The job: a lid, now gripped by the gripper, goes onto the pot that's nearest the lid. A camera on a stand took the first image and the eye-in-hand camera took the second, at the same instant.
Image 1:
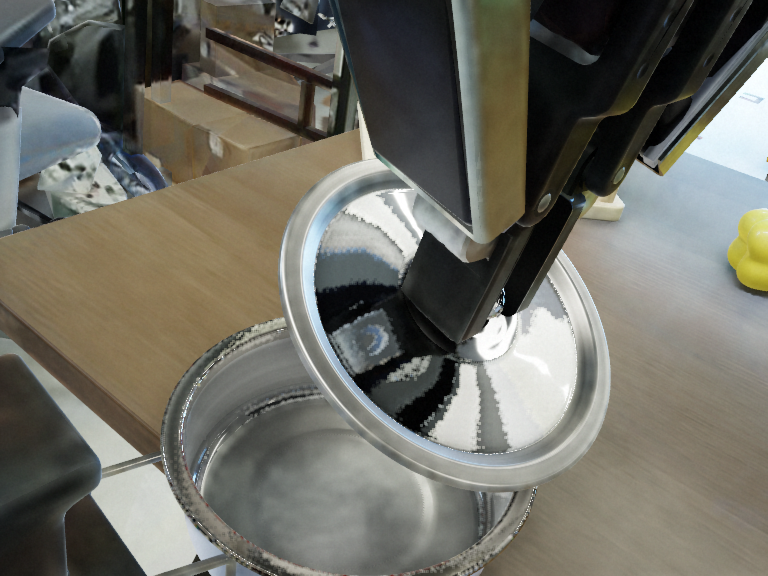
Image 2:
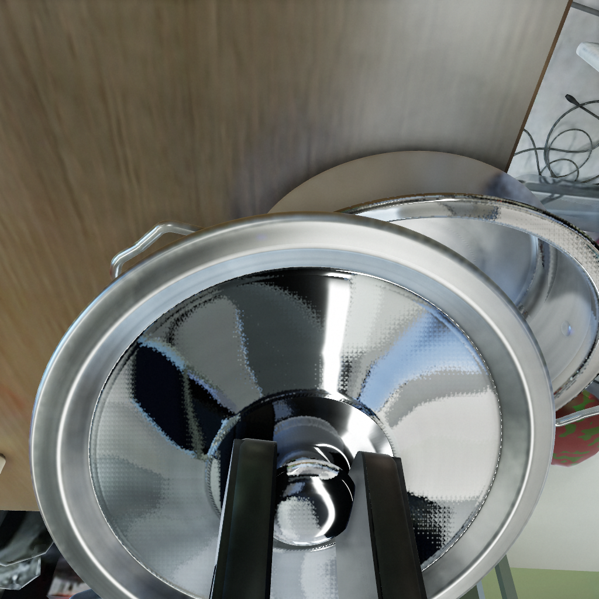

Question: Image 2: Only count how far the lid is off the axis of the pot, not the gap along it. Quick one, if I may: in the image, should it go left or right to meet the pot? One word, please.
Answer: right
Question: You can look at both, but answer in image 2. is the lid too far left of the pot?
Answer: yes
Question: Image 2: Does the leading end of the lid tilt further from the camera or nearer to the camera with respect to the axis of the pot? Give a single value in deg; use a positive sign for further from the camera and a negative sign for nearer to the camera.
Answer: 25.2
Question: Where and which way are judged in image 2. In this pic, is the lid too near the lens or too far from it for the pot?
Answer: Too near
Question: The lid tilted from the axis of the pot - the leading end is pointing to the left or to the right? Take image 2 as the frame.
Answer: Left
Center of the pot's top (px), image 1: [355, 422]
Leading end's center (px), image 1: [453, 308]
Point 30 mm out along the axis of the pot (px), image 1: [371, 334]
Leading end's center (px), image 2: [301, 463]
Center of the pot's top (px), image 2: [405, 367]
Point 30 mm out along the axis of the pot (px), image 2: [425, 484]
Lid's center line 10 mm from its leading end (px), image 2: [306, 500]
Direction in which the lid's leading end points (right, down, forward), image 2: [-0.08, -0.33, 0.94]
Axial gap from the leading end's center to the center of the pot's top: 30 mm
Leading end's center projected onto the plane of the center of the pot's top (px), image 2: [303, 344]
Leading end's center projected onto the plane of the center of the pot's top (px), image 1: [432, 391]
